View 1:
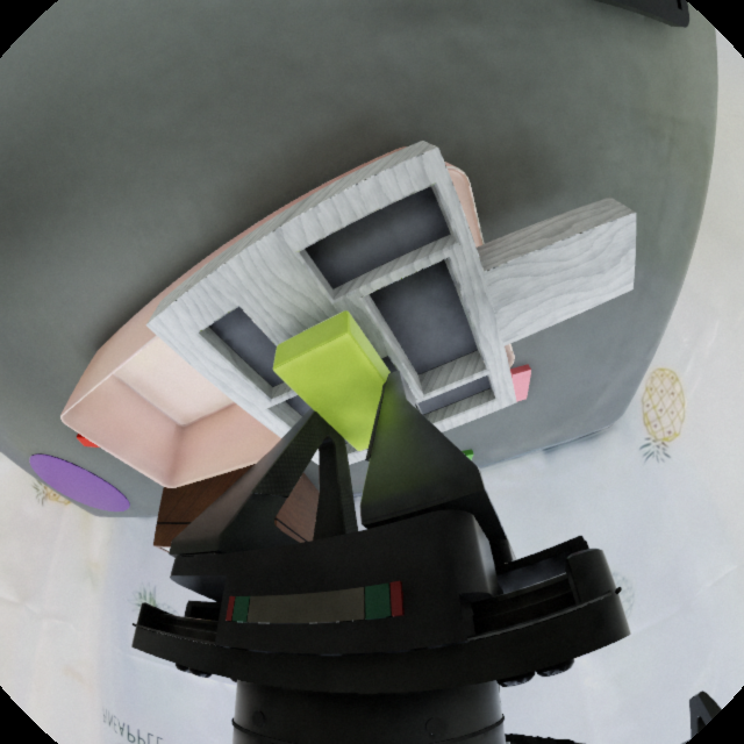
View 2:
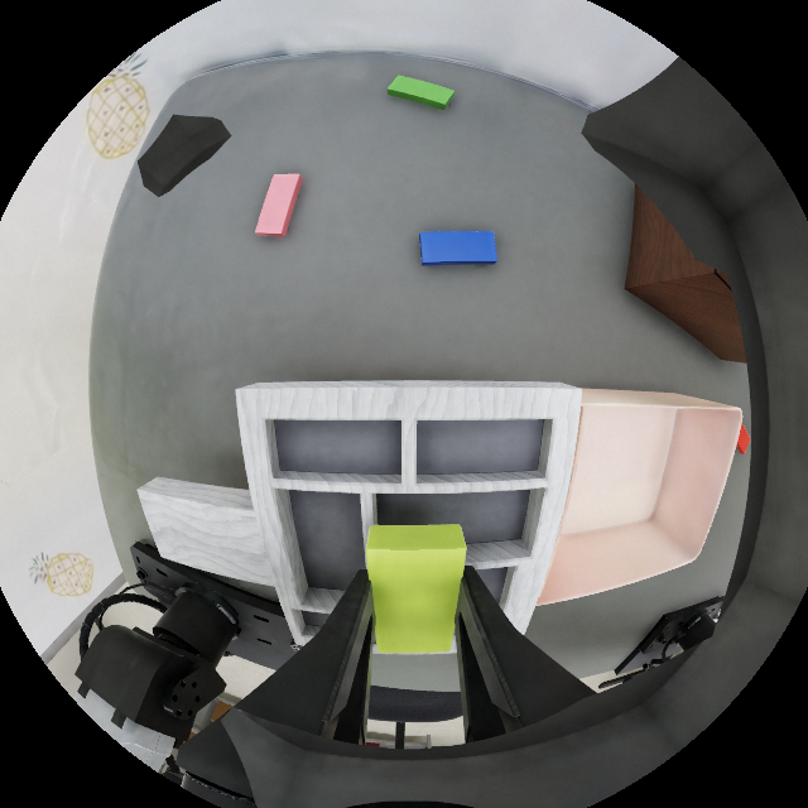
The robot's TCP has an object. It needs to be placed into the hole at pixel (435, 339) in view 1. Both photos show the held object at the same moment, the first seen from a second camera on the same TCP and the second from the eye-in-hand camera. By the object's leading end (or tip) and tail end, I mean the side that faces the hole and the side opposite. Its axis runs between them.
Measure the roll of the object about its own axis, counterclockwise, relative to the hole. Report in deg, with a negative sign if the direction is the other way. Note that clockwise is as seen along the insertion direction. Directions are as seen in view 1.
1
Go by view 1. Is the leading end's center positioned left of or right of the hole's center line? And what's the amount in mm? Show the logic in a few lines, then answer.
Leading end at (352, 379), hole at (435, 339)
Gap along the axis ≈ 7.3 mm
Pushed straight in, it lands at (351, 365)
Its miss has a component of 88.2 px left
Scale that way ≈ 2.57 px/mm
Offset = 88.2 / 2.57 = 34.3 mm
So: left, 34.3 mm
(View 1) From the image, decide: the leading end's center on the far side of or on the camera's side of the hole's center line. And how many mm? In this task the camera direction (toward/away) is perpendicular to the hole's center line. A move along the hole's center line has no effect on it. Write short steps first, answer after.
View 1: leading end at (352, 379), hole at (435, 339)
View 2: leading end at (414, 586), hole at (324, 560)
Let g be the gap along the axis, d the offset away from view 1's camera, and s the offset to the right in view 1
s ≈ -34.3 mm
In view 1 it looks 3.2 mm out along the axis: 0.69 g + 0.71 d + 0.14 s = 3.2
In view 2 it looks -1.1 mm out along the axis: 0.69 g - 0.72 d + 0.09 s = -1.1
Solving: g = 7.3 mm, d = 4.2 mm
So: far side, 4.2 mm
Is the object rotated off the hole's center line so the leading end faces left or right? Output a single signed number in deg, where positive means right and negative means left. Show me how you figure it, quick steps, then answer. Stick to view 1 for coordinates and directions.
Leading end at (352, 379)
10 mm back along its center line: (353, 398)
If it were straight, that would be at (354, 399)
The difference has a component of 0.3 px left
At about 2.74 px/mm, that's 0.3 / 2.74 = 0.1 mm
Its tail end leans asin(0.1 / 10) = 1° that way, so its leading end points right
So: 1
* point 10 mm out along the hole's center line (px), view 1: (441, 356)
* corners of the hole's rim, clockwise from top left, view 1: (361, 298), (450, 258), (488, 370), (422, 397)
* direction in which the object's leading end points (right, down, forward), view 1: [-0.09, -0.70, 0.71]
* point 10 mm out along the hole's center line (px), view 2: (318, 577)
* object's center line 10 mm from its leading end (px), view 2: (415, 606)
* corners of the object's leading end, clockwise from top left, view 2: (369, 523), (460, 522), (448, 628), (379, 629)
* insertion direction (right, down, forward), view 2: [0.01, -0.19, 0.98]
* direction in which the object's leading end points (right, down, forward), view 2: [0.01, -0.22, 0.98]
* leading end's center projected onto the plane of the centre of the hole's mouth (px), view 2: (414, 573)
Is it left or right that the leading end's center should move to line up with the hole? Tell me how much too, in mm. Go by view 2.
left, 34.6 mm
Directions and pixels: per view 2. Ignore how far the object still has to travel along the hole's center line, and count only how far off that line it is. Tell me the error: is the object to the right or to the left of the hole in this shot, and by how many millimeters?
To the right, 34.6 millimeters
